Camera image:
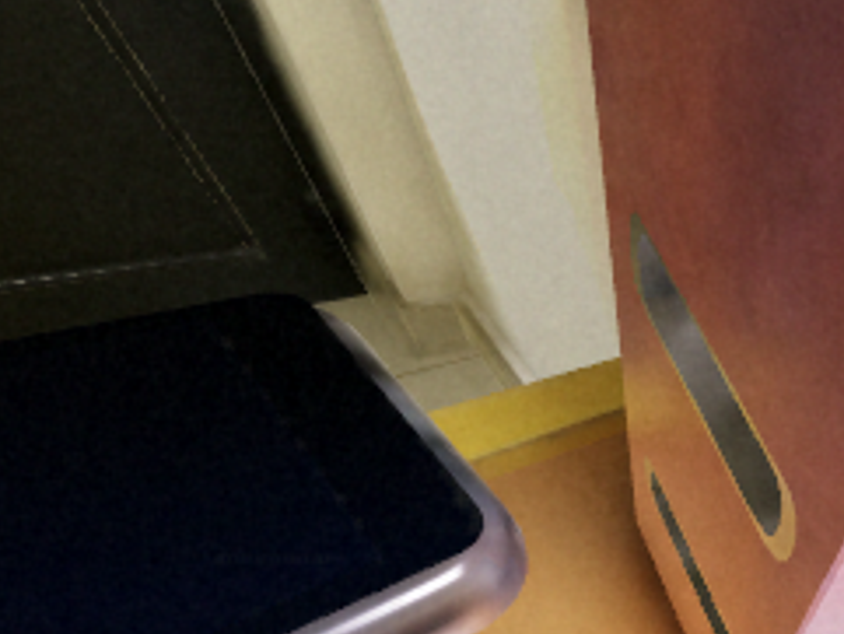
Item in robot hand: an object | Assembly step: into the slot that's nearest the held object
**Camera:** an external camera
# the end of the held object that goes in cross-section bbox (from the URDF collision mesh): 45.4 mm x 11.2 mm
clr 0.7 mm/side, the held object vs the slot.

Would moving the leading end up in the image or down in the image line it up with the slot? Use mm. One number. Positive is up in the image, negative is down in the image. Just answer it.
0.5

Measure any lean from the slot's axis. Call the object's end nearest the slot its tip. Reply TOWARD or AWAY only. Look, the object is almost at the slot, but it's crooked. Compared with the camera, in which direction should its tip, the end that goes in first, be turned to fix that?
TOWARD

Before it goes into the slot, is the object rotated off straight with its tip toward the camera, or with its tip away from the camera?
It's rotated with its tip away from the camera.

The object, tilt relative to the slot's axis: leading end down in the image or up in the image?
Up

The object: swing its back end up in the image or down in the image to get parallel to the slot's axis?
Up

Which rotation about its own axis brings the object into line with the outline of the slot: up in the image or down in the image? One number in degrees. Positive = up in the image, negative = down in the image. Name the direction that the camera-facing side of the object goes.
-7
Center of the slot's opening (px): (702, 379)
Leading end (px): (439, 429)
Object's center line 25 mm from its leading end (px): (93, 548)
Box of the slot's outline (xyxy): [638, 235, 781, 536]
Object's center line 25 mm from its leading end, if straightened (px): (80, 491)
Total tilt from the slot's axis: 15°
